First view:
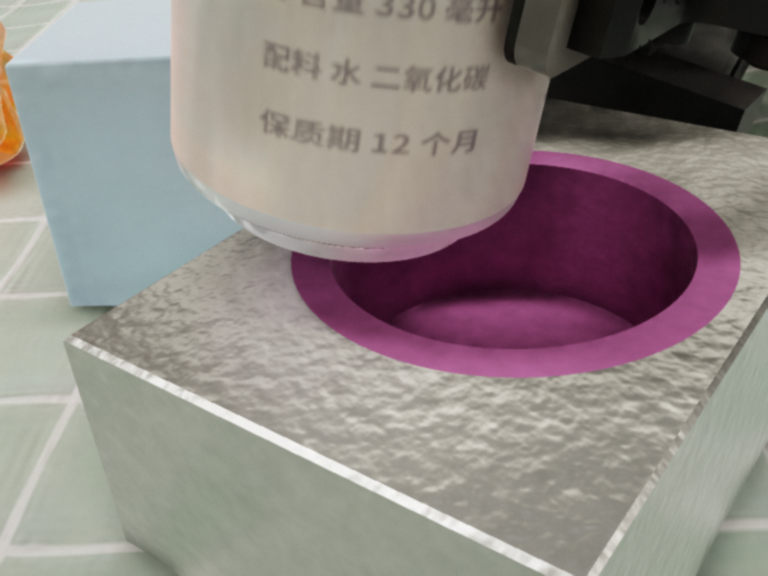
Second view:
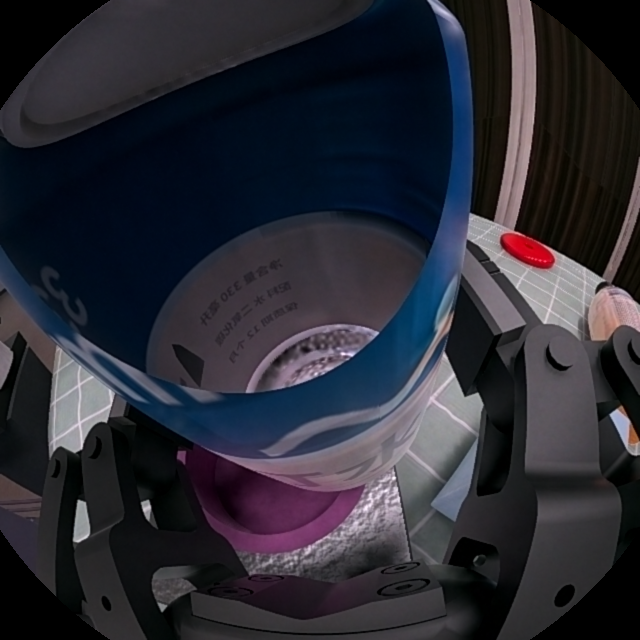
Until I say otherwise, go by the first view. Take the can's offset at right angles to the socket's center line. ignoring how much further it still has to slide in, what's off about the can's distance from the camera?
it's too far
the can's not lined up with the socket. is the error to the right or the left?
to the left
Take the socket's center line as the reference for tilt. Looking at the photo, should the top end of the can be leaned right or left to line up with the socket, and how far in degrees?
Left, 11°
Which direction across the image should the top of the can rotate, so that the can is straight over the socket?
Left
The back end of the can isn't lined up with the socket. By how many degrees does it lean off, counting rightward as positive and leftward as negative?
+11°
